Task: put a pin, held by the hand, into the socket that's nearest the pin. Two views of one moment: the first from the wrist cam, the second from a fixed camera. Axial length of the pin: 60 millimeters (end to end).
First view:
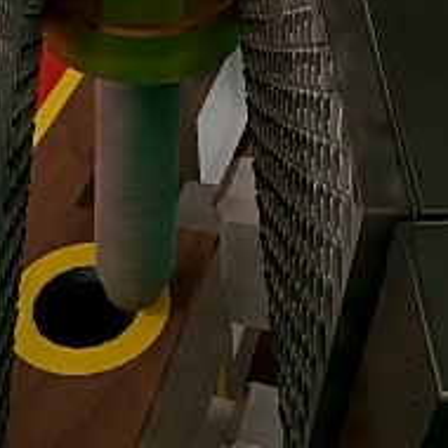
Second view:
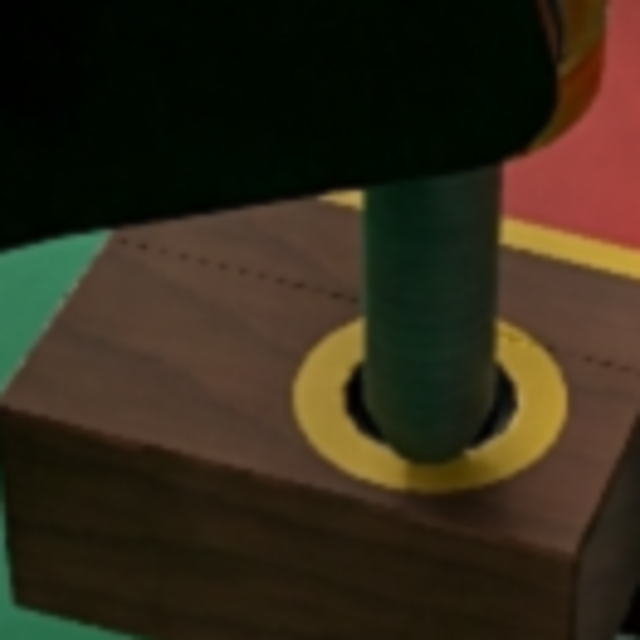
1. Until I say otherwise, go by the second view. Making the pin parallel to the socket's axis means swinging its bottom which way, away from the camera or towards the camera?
Towards

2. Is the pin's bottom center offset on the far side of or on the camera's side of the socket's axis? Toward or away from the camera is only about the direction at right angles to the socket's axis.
Camera's side

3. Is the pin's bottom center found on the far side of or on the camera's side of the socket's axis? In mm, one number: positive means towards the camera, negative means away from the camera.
4

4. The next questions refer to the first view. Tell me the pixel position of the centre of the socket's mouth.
(86, 304)

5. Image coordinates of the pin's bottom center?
(133, 292)

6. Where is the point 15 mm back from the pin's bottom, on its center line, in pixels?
(138, 133)

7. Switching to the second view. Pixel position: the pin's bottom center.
(429, 436)

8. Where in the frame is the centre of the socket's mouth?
(431, 396)

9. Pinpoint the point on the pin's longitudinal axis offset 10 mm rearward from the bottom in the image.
(431, 290)

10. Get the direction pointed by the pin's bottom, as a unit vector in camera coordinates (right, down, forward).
[-0.14, 0.64, 0.76]

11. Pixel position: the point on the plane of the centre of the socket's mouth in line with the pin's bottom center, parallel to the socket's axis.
(428, 450)

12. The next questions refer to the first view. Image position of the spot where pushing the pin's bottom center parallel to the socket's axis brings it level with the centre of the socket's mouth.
(134, 302)
